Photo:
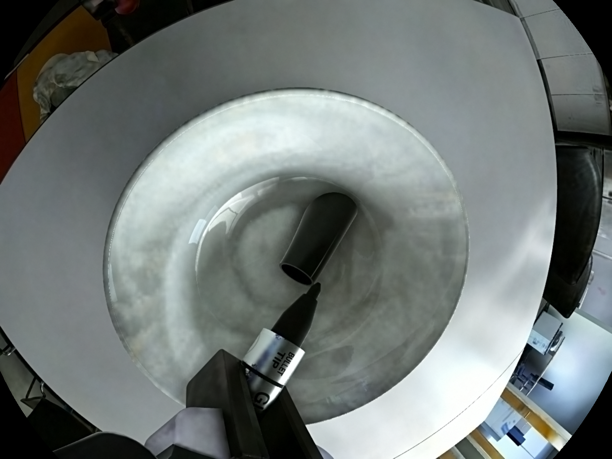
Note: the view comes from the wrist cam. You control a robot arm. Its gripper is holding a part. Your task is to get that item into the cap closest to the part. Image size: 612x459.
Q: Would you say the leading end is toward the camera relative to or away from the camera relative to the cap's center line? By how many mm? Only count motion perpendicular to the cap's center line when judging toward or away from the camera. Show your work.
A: Leading end at x=319, y=282, cap at x=296, y=274
Gap along the axis ≈ 0.9 mm
Pushed straight in, it lands at x=320, y=280
Its miss has a component of 7.1 px toward the camera
Scale that way ≈ 0.9 px/mm
Offset = 7.1 / 0.9 = 7.9 mm
Final answer: toward, 7.9 mm

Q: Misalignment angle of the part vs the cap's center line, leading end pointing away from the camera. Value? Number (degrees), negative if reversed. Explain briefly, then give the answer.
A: If it were straight, the part would be seen about 70° from end-on
It's seen about 68° from end-on
Its rear end leans 70 - 68 = 2° toward the camera, so its leading end points away from the camera
Final answer: 2
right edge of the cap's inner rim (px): x=311, y=283
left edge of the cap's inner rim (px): x=281, y=266
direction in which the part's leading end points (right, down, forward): [0.49, -0.70, 0.53]
